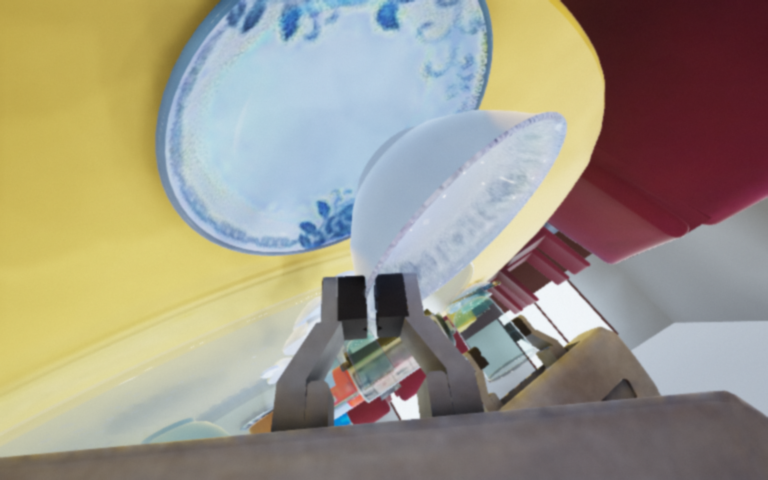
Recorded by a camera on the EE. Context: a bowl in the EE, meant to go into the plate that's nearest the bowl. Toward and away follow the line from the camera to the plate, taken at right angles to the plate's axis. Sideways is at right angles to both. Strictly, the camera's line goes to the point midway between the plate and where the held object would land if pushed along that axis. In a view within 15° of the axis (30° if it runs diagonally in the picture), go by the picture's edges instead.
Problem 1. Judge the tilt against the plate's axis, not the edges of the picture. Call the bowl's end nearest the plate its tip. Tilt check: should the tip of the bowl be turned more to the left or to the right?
right

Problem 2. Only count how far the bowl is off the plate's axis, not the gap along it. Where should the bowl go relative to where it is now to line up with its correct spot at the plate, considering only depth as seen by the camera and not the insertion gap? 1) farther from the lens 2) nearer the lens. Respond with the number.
2

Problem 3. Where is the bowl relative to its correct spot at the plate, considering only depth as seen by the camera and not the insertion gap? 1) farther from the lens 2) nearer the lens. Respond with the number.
1

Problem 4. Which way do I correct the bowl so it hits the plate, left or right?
left

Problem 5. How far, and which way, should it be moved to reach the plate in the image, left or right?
10.5 mm left
